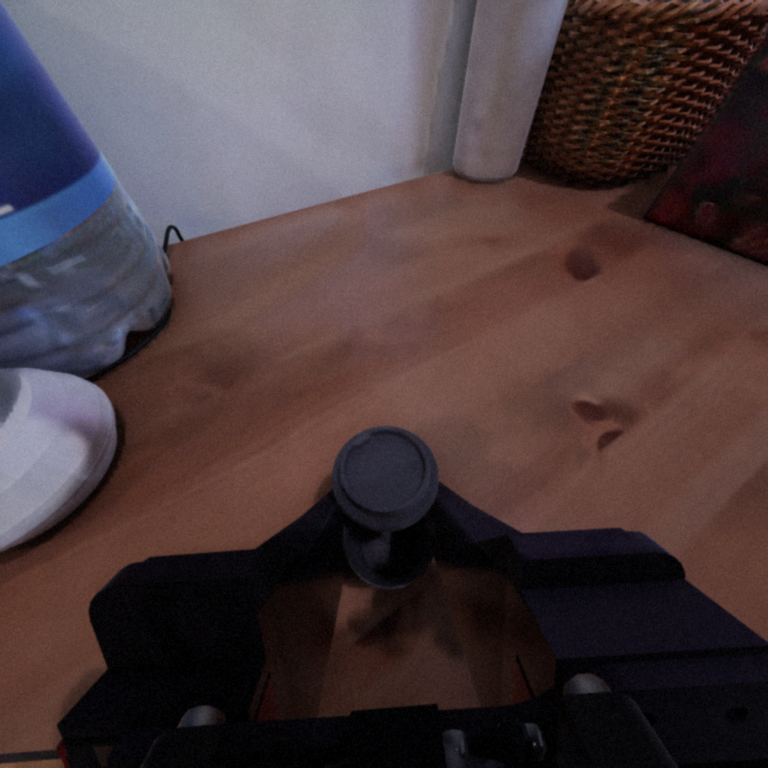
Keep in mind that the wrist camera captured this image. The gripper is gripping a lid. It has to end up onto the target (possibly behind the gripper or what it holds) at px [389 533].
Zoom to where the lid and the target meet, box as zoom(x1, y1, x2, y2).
zoom(240, 370, 560, 690)
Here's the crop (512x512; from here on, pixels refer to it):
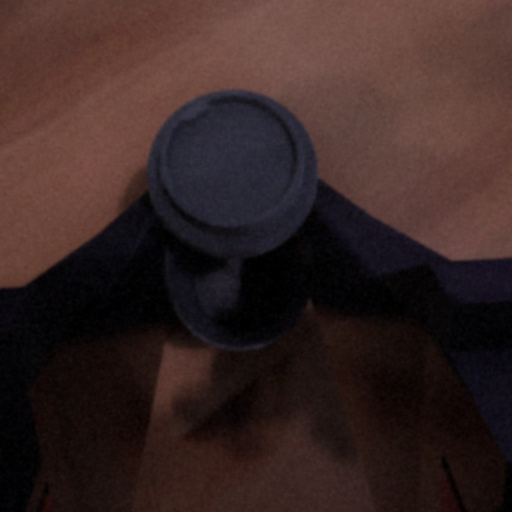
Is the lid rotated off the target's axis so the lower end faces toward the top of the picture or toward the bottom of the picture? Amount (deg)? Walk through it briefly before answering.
Lower end at [232, 168]
10 mm back along its center line: [230, 148]
If it were straight, that would be at [231, 152]
The difference has a component of 4.2 px toward the top of the picture
At about 4.86 px/mm, that's 4.2 / 4.86 = 0.9 mm
Its back end leans asin(0.9 / 10) = 5° that way, so its lower end points toward the bottom of the picture
=> 5° down
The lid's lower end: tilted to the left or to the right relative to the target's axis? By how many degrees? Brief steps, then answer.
Lower end at [232, 168]
10 mm back along its center line: [230, 148]
If it were straight, that would be at [231, 152]
The difference has a component of 0.8 px to the left
At about 4.99 px/mm, that's 0.8 / 4.99 = 0.2 mm
Its back end leans asin(0.2 / 10) = 1° that way, so its lower end points to the right
=> 1° right
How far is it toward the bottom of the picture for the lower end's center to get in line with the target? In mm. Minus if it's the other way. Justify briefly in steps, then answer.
Lower end at [232, 168], target at [238, 261]
Gap along the axis ≈ 5.1 mm
Pushed straight on, it lands at [232, 175]
Its miss has a component of 85.5 px toward the top of the picture
Scale that way ≈ 4.88 px/mm
Offset = 85.5 / 4.88 = 17.5 mm
=> 17.5
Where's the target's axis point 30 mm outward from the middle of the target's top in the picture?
[238, 230]
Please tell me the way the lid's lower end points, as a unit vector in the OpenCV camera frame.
[0.03, 0.63, 0.77]
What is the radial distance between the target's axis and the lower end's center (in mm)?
17.6
